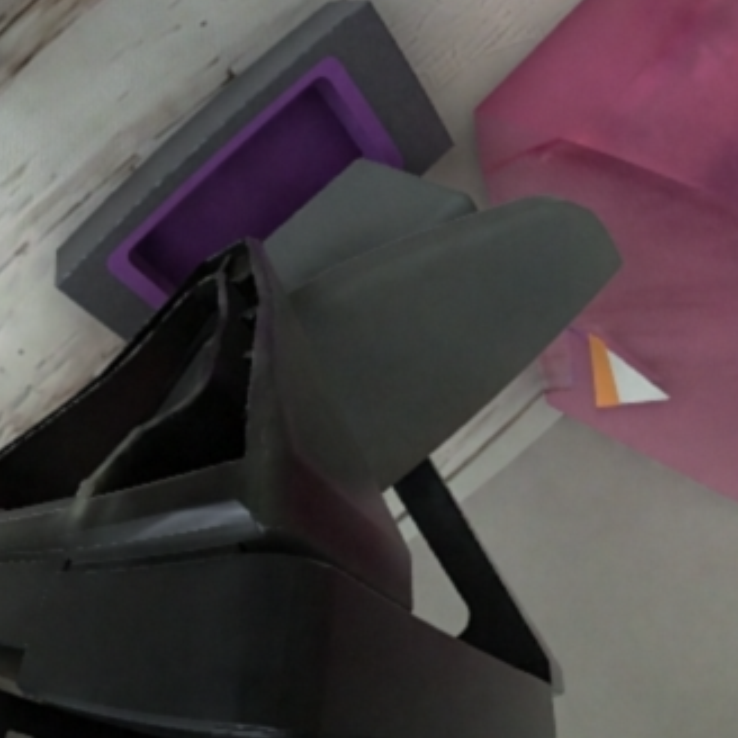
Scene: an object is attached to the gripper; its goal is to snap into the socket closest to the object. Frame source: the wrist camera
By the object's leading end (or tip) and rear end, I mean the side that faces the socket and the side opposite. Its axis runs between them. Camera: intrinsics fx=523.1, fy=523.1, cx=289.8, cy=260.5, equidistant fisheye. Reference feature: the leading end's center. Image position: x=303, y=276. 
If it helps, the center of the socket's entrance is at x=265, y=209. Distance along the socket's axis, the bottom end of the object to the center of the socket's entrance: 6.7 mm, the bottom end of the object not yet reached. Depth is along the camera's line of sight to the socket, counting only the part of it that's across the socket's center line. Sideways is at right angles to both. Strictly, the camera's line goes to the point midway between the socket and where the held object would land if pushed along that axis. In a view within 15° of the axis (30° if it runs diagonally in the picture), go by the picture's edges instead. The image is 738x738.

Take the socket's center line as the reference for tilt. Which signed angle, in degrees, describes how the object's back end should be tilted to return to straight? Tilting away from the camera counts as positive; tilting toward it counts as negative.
+7°
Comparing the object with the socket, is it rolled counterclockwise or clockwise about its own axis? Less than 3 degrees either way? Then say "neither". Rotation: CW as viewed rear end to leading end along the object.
neither
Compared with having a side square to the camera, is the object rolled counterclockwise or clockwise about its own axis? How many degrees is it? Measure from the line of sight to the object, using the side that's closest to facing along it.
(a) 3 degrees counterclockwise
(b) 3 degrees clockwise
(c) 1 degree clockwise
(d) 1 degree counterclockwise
b
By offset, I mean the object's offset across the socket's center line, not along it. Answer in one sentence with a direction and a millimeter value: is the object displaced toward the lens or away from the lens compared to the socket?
It is displaced 20.9 mm away from the lens.
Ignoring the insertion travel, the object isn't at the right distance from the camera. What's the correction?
Bring it closer to the camera.
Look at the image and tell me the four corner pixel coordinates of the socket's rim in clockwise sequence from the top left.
x=122, y=256, x=323, y=71, x=391, y=170, x=214, y=334
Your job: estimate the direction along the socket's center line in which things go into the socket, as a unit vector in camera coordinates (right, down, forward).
[-0.38, -0.41, 0.83]
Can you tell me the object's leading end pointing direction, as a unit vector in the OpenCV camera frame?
[-0.31, -0.32, 0.90]
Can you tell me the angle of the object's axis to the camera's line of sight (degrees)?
28 degrees
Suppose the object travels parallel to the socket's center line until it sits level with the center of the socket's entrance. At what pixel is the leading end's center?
x=294, y=266
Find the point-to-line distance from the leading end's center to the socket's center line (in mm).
21.6 mm
